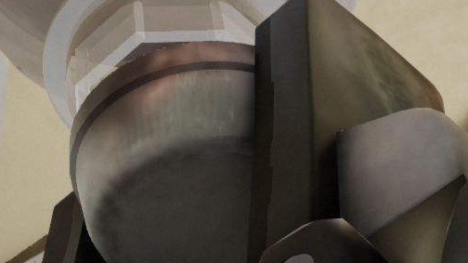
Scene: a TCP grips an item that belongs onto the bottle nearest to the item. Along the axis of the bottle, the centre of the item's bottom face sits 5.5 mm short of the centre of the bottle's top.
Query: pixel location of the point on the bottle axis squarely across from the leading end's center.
(182, 147)

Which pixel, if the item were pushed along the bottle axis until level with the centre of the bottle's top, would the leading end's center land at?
(202, 115)

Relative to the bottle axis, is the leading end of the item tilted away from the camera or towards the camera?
Towards

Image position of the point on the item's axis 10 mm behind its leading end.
(214, 215)

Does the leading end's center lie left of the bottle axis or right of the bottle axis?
Right

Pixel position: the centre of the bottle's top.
(179, 116)

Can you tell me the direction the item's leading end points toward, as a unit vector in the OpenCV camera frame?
[-0.12, -0.69, 0.71]

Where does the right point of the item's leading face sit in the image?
(341, 131)

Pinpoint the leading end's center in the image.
(205, 146)
